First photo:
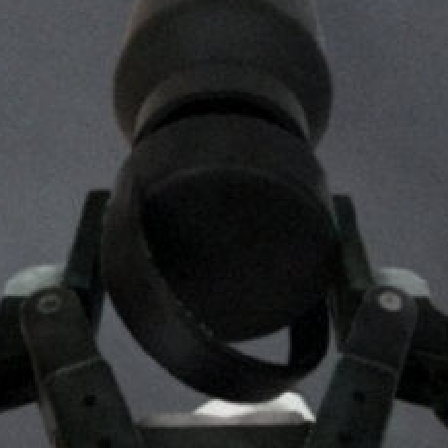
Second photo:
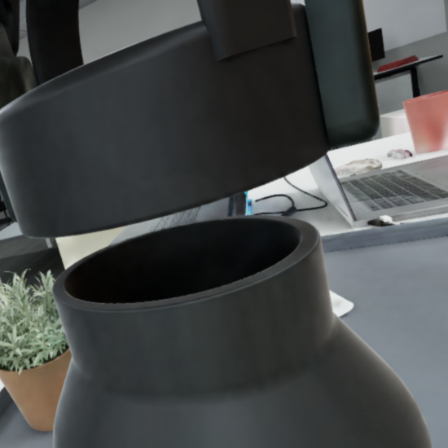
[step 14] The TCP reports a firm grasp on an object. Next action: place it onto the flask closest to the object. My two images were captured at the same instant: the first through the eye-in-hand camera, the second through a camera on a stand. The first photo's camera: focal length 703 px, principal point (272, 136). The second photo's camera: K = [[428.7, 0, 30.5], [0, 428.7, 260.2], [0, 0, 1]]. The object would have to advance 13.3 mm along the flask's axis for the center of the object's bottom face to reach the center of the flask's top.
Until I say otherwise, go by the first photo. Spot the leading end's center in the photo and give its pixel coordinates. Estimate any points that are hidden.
(222, 206)

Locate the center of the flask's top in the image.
(221, 167)

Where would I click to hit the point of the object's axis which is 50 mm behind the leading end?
(222, 351)

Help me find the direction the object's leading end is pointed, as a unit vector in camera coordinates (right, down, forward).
[-0.06, -0.54, 0.84]

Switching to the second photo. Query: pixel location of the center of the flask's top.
(170, 254)

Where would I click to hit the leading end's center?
(158, 189)

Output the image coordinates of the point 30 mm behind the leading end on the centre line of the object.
(120, 40)

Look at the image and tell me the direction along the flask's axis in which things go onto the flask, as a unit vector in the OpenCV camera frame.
[0.30, 0.93, 0.22]

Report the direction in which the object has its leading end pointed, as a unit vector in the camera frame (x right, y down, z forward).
[0.31, 0.93, 0.21]

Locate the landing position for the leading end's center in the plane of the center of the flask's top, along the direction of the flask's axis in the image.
(173, 249)

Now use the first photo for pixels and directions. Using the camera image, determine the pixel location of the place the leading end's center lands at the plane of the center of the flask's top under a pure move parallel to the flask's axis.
(222, 177)

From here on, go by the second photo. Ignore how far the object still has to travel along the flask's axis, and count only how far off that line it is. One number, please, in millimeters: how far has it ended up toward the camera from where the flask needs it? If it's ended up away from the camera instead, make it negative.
-3.4 mm

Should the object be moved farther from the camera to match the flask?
No

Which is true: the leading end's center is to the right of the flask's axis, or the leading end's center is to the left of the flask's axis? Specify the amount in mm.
right, 0.7 mm

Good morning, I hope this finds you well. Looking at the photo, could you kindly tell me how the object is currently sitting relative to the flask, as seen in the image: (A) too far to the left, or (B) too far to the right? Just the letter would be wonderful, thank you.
B

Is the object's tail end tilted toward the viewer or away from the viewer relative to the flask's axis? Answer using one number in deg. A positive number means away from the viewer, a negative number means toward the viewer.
0.4

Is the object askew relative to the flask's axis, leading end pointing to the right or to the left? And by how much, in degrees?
right, 0.6°

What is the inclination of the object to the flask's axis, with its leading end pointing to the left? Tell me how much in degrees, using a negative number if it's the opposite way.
-0.6

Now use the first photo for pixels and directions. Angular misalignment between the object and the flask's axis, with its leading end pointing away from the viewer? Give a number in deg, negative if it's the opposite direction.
-0.2
